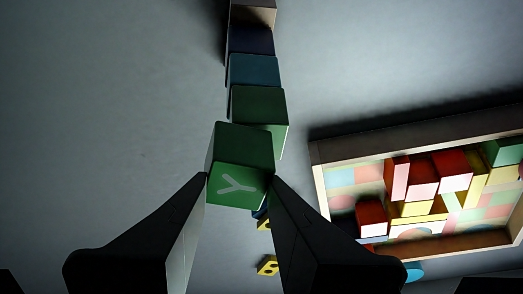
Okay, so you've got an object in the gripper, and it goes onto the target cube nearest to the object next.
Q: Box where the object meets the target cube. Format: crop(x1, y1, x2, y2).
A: crop(150, 80, 310, 240)
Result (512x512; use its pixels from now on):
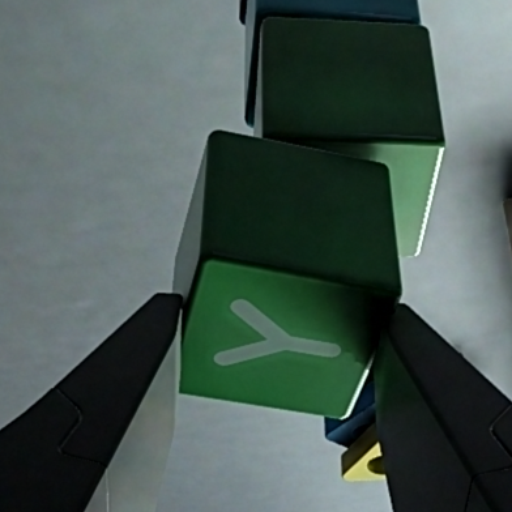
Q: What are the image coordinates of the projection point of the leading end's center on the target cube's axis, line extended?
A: (347, 212)
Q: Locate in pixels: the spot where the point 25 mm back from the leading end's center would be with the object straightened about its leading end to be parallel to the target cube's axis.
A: (282, 337)
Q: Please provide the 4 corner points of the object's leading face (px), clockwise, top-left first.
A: (210, 124), (392, 161), (341, 291), (173, 261)
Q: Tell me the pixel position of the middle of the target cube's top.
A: (346, 201)
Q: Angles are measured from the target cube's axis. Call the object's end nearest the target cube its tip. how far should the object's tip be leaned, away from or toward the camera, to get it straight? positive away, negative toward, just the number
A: -7.7°
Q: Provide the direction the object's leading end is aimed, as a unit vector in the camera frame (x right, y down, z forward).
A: [-0.05, -0.65, 0.76]
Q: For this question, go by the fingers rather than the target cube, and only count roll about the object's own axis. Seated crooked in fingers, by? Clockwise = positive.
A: +10.8°
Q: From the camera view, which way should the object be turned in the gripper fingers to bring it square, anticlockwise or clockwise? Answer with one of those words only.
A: anticlockwise
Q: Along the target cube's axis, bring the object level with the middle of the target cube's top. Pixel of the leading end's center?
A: (279, 201)
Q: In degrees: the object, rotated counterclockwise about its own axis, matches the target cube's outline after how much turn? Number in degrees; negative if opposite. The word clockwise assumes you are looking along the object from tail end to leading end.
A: 10.4
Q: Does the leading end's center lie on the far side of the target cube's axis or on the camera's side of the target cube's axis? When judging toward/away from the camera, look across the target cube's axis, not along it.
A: Camera's side
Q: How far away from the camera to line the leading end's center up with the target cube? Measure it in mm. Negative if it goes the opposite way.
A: 0.8
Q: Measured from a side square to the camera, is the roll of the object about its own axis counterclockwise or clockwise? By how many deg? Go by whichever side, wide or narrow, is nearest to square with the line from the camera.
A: Clockwise, 14.1 deg
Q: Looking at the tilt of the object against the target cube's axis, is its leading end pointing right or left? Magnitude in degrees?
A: Right, 0.4 deg
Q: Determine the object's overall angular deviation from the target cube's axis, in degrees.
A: 7.7 deg
